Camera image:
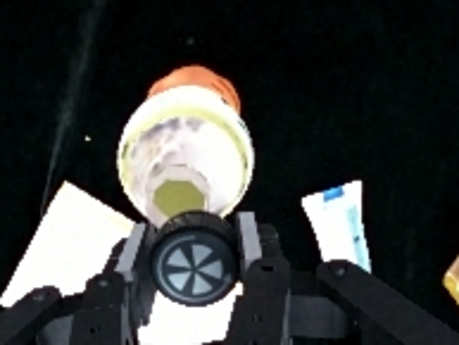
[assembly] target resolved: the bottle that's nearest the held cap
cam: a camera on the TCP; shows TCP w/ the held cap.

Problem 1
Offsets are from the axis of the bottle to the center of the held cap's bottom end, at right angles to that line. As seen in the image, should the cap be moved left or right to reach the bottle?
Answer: Left
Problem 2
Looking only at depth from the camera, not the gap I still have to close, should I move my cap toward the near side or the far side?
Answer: Toward the near side.
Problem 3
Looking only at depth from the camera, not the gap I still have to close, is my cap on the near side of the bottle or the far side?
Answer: It's on the far side.
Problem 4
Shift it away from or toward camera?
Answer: Toward
